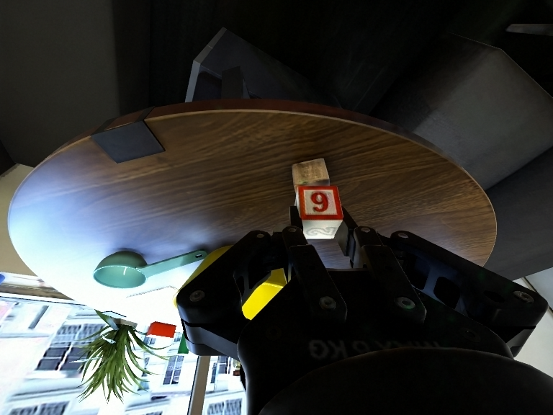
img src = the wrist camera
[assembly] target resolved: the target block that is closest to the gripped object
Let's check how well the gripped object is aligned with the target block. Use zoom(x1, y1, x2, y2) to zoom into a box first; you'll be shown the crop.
zoom(250, 150, 350, 250)
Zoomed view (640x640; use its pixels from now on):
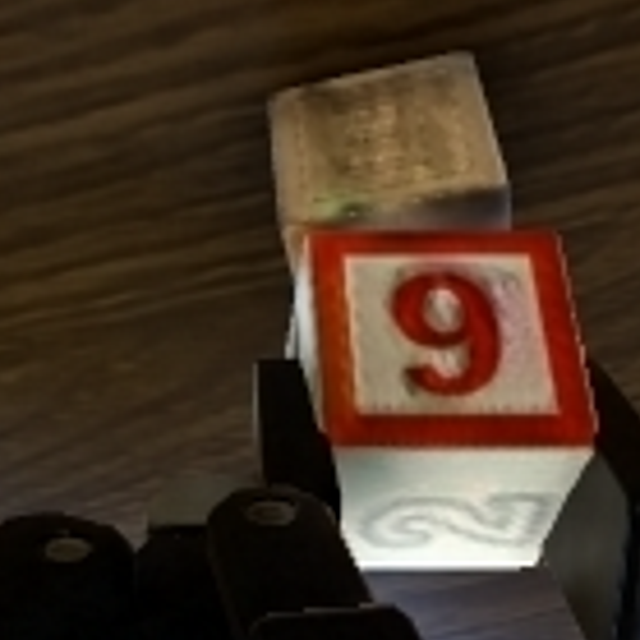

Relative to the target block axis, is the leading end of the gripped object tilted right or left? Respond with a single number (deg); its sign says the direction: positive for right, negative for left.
3

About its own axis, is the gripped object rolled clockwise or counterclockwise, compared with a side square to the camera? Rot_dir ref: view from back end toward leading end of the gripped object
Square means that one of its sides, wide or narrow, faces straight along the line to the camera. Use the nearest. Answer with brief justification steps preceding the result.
Across its leading end, its midline runs from (292, 301) to (528, 303)
Square to the camera, that would run from (293, 316) to (532, 287)
So it's rolled about 13° clockwise
So: Clockwise

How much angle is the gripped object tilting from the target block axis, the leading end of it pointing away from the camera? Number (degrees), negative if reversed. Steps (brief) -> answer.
If it were straight, the gripped object would be seen about 46° from end-on
It's seen about 55° from end-on
Its back end leans 55 - 46 = 9° away from the camera, so its leading end points toward the camera
So: -9

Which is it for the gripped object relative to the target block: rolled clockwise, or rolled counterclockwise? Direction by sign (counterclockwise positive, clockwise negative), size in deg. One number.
-16

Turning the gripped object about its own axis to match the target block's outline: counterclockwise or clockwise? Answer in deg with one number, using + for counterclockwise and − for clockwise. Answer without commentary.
16

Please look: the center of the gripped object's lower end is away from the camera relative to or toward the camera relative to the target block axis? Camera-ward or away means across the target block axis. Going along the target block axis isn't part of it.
Toward

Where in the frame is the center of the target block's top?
(406, 286)

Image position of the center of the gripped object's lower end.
(411, 302)

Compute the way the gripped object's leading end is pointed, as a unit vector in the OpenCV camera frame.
[0.00, -0.84, 0.54]

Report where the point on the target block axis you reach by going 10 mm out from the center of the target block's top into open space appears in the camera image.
(416, 342)

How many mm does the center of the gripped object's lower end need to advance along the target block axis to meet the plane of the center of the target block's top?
7.0 mm

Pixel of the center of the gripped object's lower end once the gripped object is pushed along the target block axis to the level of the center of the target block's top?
(404, 263)

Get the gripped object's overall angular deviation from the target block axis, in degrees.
9°
